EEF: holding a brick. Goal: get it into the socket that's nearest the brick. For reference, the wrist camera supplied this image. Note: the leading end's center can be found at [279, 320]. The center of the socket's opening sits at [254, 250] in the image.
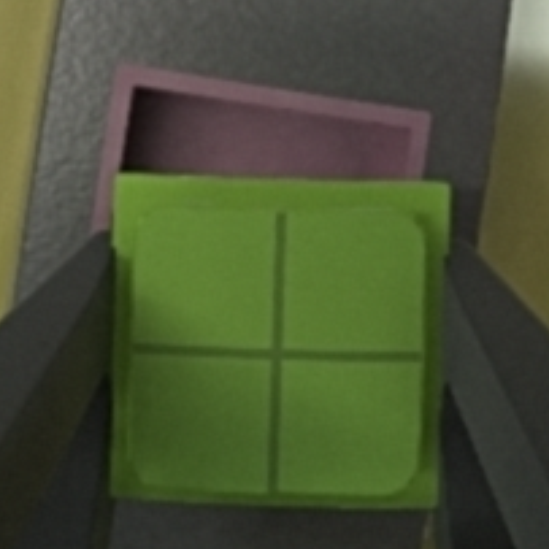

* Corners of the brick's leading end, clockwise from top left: [141, 173], [427, 182], [417, 460], [133, 451]
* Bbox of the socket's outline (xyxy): [88, 83, 412, 401]
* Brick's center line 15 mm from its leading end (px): [277, 340]

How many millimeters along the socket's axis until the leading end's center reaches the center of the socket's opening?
Can't tell exactly when looking along the axis: probably 5 to 20 mm. A look from the side would help.
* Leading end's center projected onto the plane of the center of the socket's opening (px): [257, 301]
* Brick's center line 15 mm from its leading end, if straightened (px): [315, 352]

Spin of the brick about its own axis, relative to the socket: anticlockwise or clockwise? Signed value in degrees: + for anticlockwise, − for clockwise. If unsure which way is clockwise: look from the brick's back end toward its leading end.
7

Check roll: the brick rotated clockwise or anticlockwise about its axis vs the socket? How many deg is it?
Anticlockwise, 7°

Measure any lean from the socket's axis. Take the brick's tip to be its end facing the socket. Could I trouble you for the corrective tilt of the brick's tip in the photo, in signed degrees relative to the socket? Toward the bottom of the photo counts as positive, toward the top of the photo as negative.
-5°

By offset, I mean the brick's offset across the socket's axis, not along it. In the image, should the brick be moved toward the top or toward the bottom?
Top

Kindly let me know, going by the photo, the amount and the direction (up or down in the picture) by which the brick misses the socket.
Down, 6.3 mm
